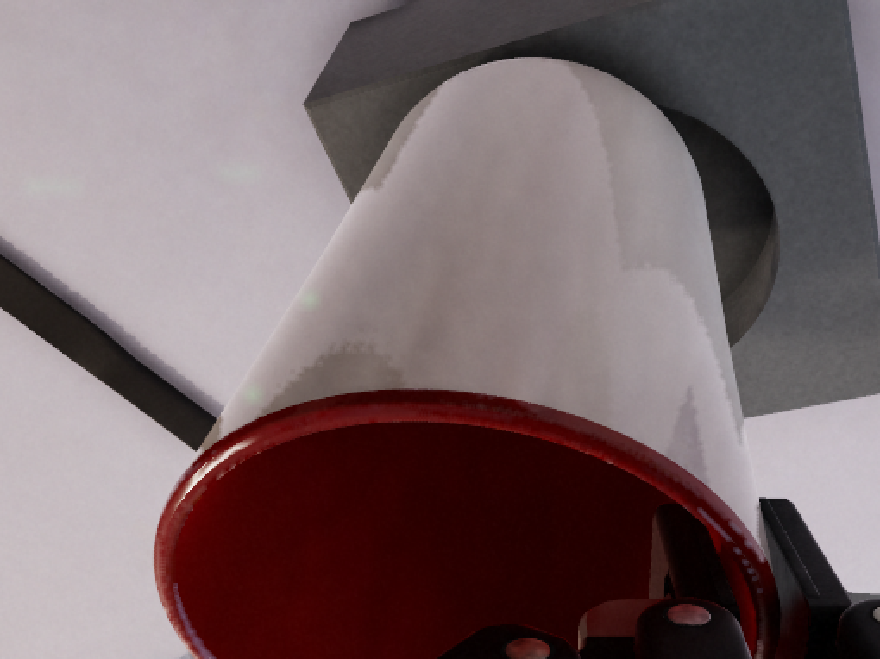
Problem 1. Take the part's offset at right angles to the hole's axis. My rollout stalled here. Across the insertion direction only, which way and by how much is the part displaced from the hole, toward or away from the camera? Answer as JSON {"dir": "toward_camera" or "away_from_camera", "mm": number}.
{"dir": "toward_camera", "mm": 11.2}

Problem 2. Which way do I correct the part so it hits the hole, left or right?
right

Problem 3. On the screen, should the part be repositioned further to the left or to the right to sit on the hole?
It should be repositioned further to the right.

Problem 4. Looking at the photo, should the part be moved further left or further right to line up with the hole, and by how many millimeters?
Further right, 16.5 mm

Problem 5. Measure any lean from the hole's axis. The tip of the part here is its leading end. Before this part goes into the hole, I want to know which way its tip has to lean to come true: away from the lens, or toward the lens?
Away from the lens

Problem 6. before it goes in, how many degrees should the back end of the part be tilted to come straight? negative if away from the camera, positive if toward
+2.9°

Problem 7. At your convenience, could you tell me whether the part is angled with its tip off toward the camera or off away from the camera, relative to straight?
Toward
